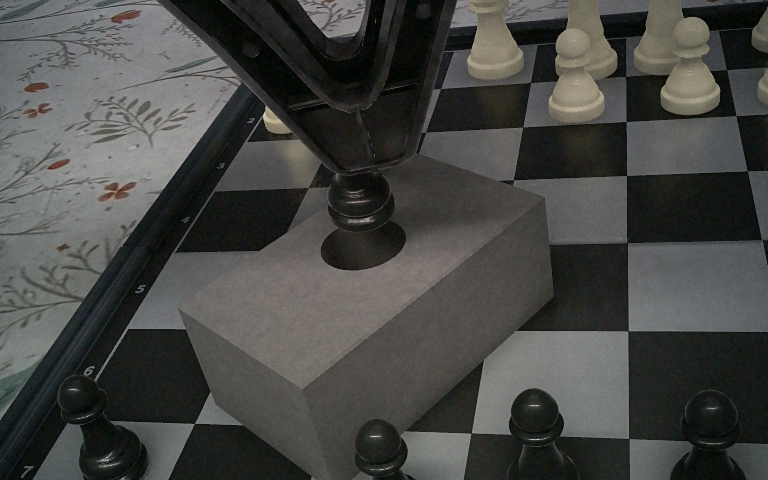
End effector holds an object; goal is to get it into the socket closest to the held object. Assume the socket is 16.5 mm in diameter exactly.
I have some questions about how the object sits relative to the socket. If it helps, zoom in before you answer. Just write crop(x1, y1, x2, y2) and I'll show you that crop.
crop(270, 130, 450, 310)
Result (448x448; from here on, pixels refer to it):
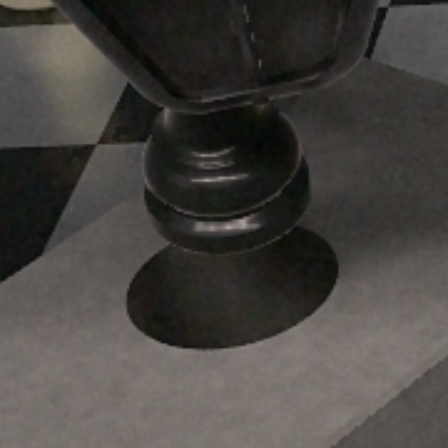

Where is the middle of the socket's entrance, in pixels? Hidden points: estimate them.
[231, 282]

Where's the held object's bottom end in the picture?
[230, 203]

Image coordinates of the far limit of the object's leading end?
[219, 154]

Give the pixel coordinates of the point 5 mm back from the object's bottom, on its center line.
[220, 150]

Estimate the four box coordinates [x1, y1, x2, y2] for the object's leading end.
[148, 152, 312, 258]

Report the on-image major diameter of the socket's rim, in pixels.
217 px

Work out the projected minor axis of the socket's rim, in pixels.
122 px

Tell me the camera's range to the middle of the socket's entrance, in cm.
17.3 cm

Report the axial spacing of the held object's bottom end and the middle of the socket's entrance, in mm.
7.7 mm

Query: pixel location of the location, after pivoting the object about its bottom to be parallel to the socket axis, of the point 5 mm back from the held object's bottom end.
[217, 147]

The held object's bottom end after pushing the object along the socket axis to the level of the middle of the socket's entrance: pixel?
[249, 287]

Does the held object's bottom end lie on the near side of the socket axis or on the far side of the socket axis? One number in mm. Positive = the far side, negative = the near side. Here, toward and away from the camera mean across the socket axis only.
-1.2

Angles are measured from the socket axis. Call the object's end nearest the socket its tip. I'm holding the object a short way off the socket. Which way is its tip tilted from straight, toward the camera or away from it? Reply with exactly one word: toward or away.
away

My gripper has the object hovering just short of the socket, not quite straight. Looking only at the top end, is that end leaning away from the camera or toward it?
Toward the camera.

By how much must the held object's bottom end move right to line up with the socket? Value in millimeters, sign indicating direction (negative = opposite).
-1.3

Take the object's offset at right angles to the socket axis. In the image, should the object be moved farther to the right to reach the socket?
No

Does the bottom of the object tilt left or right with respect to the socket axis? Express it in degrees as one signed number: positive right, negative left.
-2
